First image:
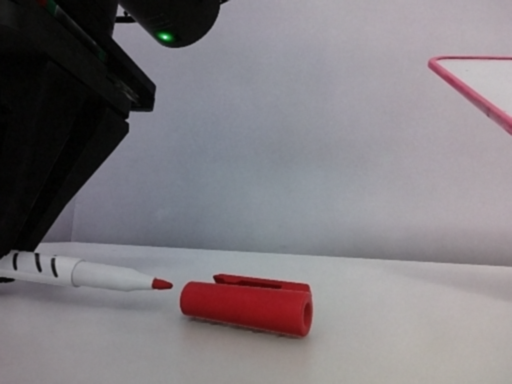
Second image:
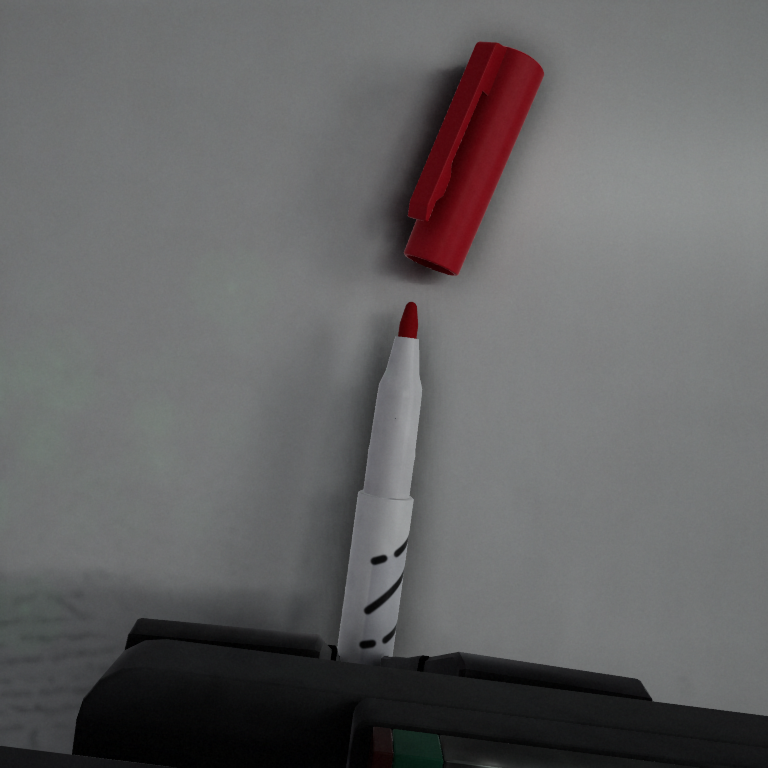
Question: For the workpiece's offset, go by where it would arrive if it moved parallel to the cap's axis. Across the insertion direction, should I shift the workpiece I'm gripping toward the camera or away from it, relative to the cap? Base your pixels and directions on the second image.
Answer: I should shift it away from the camera.
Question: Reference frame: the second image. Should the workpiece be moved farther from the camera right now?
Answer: Yes
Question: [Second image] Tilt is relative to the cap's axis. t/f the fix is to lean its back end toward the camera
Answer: false
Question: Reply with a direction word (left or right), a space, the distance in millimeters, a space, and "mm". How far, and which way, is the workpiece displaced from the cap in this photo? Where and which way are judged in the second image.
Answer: left 0.6 mm
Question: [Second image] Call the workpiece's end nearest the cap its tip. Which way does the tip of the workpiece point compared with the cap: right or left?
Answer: Left
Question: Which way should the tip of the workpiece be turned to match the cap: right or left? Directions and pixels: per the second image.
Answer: Right
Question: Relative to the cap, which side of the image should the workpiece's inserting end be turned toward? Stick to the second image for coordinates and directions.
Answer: Right
